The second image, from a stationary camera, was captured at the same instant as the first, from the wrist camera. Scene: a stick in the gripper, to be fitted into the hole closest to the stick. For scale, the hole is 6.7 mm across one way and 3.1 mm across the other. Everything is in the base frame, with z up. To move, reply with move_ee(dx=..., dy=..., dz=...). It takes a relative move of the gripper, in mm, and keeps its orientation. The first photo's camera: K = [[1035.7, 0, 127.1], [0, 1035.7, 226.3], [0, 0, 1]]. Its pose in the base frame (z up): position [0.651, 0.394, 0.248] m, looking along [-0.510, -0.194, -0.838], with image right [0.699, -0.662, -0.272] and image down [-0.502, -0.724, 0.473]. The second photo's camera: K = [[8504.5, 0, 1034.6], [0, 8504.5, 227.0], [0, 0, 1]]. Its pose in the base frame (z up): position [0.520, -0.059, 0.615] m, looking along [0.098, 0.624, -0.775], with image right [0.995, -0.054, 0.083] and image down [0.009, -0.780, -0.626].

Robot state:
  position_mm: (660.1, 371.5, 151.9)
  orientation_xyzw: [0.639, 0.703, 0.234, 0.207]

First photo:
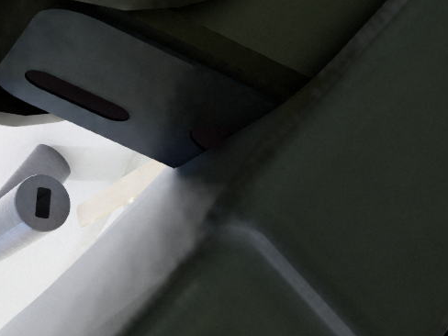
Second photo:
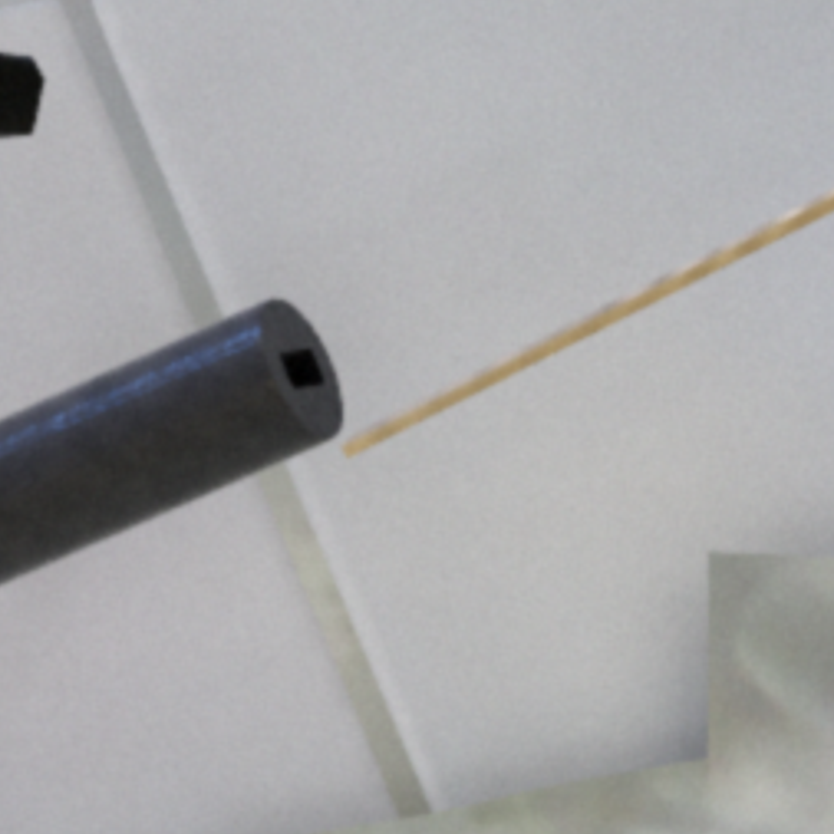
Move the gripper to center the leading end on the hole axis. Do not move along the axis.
move_ee(dx=-1.9, dy=7.5, dz=2.1)
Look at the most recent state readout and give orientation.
[0.639, 0.703, 0.234, 0.207]
